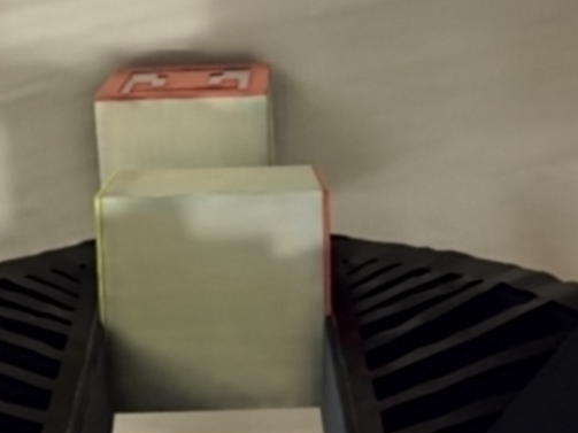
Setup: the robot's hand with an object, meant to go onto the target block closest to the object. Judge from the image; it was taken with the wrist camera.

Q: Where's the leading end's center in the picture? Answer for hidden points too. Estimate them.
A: [218, 263]

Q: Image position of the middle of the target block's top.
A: [185, 181]

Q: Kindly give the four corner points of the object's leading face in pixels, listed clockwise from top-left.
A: [114, 170], [316, 165], [320, 353], [122, 359]

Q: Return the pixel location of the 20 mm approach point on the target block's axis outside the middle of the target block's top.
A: [174, 212]

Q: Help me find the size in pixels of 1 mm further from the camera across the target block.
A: 5.7

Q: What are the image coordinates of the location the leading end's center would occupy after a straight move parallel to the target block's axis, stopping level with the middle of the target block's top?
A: [229, 211]

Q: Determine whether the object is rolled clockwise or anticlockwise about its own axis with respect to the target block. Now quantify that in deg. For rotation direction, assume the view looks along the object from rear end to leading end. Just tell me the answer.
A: clockwise, 1°

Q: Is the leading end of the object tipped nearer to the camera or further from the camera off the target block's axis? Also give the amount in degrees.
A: further, 7°

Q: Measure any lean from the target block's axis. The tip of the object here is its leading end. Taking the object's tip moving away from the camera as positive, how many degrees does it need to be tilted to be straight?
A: -7°

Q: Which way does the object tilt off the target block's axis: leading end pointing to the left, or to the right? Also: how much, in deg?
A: left, 1°

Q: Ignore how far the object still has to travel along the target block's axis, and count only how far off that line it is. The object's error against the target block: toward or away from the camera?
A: Away
